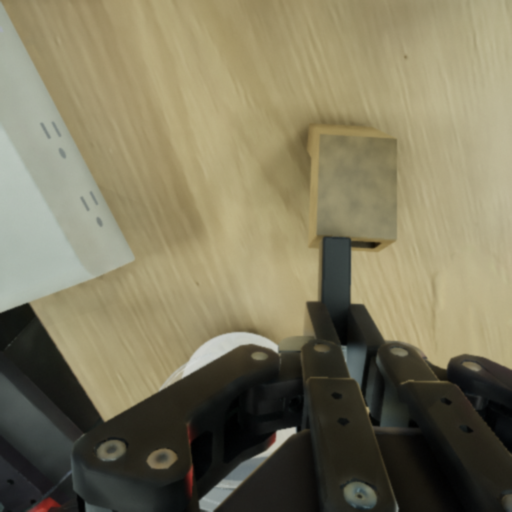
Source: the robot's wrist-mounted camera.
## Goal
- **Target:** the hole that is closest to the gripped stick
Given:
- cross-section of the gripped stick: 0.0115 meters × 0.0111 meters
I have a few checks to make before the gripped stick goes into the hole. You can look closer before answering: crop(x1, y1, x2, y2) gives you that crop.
crop(260, 190, 430, 360)
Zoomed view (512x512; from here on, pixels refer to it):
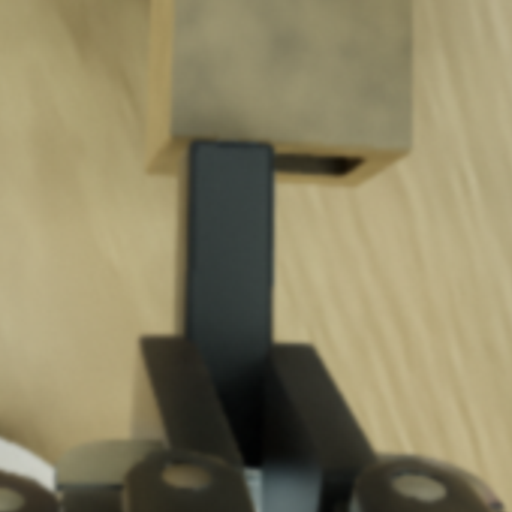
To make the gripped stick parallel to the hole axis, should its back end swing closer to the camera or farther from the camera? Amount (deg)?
0 degrees
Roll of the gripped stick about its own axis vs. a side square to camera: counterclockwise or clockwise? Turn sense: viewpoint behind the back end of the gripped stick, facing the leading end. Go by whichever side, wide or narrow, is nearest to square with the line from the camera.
Clockwise
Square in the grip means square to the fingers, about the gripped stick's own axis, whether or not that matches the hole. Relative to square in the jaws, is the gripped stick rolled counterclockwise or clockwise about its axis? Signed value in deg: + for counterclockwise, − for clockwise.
1
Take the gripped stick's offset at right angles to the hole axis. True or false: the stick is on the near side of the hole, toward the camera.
True
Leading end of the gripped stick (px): (225, 148)
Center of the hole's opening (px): (308, 165)
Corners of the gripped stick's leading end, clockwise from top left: (189, 136), (277, 141), (260, 158), (177, 154)
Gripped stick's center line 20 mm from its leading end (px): (223, 297)
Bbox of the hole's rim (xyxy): [251, 152, 369, 176]
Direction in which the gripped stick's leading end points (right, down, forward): [0.05, -0.98, 0.18]
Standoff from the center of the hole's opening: 1 mm
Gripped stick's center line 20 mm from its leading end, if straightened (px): (222, 297)
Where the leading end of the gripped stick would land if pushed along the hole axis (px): (226, 140)
